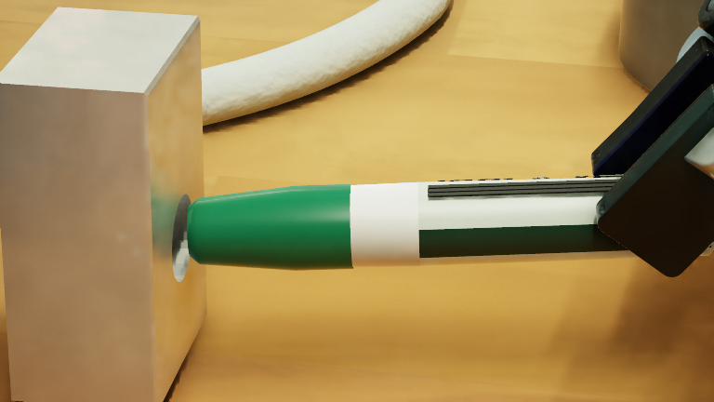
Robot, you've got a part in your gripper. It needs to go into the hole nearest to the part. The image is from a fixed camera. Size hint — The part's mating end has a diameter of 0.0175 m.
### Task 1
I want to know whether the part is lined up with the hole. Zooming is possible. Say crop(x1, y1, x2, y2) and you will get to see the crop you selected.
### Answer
crop(140, 52, 490, 402)
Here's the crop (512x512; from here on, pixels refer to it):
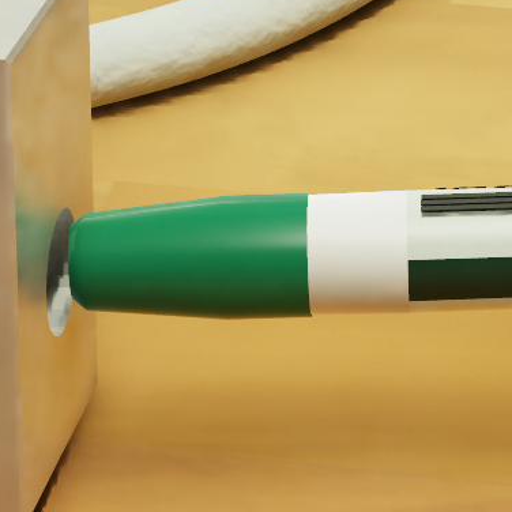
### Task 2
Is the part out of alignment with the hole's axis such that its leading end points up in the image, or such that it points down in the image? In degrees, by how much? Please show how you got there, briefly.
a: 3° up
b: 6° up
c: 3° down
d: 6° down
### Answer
Leading end at (72, 262)
50 mm back along its center line: (422, 254)
If it were straight, that would be at (419, 288)
The difference has a component of 34.7 px up in the image
At about 7.07 px/mm, that's 34.7 / 7.07 = 4.9 mm
Its tail end leans asin(4.9 / 50) = 6° that way, so its leading end points down in the image
So: d
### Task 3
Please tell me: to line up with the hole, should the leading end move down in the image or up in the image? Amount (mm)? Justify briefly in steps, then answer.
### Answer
Leading end at (72, 262), hole at (61, 271)
Gap along the axis ≈ 1.7 mm
Pushed straight in, it lands at (61, 261)
Its miss has a component of 10.4 px up in the image
Scale that way ≈ 6.99 px/mm
Offset = 10.4 / 6.99 = 1.5 mm
So: down, 1.5 mm
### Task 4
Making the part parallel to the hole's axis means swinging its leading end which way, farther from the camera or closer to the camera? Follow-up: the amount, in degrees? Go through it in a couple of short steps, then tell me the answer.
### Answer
If it were straight, the part would be seen about 77° from end-on
It's seen about 83° from end-on
Its tail end leans 83 - 77 = 6° farther from the camera, so its leading end points closer to the camera
So: farther, 6°
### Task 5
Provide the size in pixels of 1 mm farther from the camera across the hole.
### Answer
1.6
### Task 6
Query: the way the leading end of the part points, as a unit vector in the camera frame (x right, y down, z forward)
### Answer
[-1.00, 0.02, 0.05]
